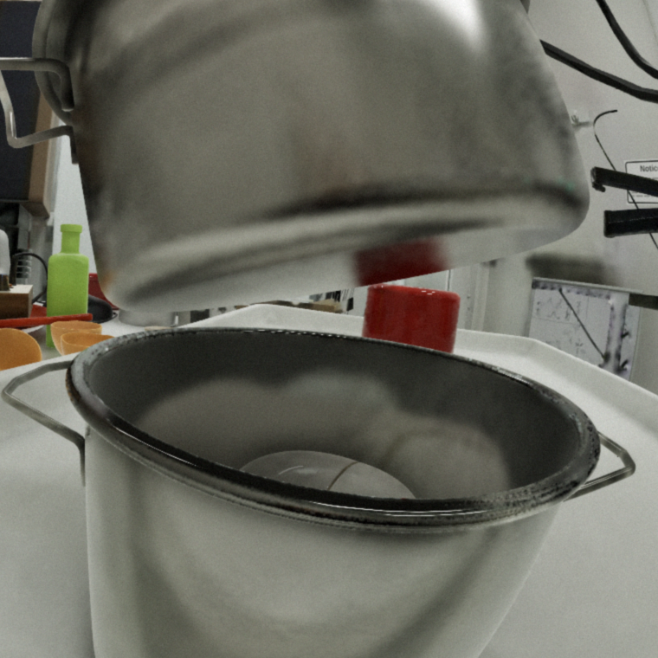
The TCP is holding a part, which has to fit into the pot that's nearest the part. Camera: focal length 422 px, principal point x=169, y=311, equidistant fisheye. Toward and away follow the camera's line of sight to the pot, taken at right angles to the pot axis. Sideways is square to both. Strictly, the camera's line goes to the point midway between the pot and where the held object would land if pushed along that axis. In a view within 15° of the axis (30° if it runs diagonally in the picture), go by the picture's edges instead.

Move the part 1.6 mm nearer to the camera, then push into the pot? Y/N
No. That move goes the wrong way. Swing the part's tail end 15° to the right and 4° nearer to the camera, pivoting on its bottom. Move the part 1.6 mm further from the camera. Then push it straight in.
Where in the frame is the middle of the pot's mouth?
x=340, y=371
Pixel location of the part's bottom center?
x=352, y=278
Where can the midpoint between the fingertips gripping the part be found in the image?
x=319, y=192
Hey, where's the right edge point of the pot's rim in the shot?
x=557, y=397
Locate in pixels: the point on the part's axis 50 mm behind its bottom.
x=290, y=42
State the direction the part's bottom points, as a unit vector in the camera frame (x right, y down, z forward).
[0.15, 0.99, -0.06]
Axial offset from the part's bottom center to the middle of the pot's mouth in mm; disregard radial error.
17.0 mm
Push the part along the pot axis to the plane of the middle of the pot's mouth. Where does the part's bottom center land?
x=341, y=373
